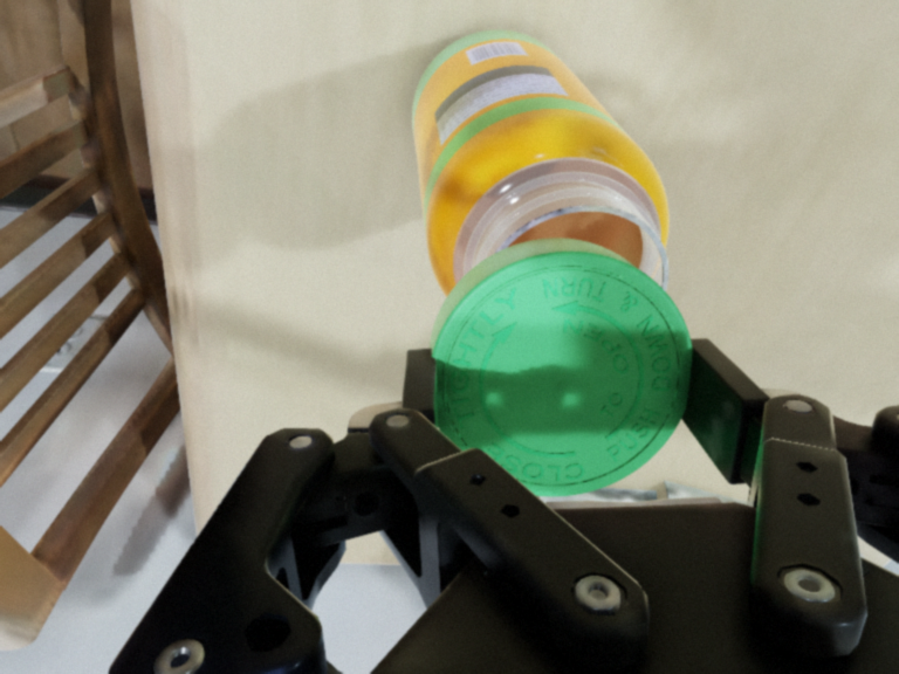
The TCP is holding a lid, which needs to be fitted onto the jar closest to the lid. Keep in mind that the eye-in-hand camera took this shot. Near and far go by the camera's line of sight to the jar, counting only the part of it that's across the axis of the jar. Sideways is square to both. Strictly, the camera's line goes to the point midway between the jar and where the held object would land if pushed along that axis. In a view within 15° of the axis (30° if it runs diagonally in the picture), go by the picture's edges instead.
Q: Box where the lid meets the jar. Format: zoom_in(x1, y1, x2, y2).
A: zoom_in(300, 120, 780, 600)
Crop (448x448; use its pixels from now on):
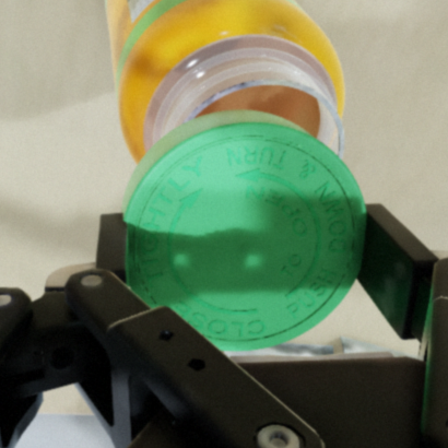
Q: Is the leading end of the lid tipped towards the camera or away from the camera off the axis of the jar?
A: Away
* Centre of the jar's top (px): (255, 163)
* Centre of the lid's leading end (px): (232, 222)
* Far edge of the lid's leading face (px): (270, 312)
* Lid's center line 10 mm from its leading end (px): (238, 234)
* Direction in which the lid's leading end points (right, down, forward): [-0.02, -0.32, 0.95]
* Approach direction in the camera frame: [-0.08, -0.62, 0.78]
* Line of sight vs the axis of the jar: 38 deg
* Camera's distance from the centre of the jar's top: 19.6 cm
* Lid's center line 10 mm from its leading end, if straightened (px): (239, 243)
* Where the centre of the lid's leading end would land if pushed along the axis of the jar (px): (217, 174)
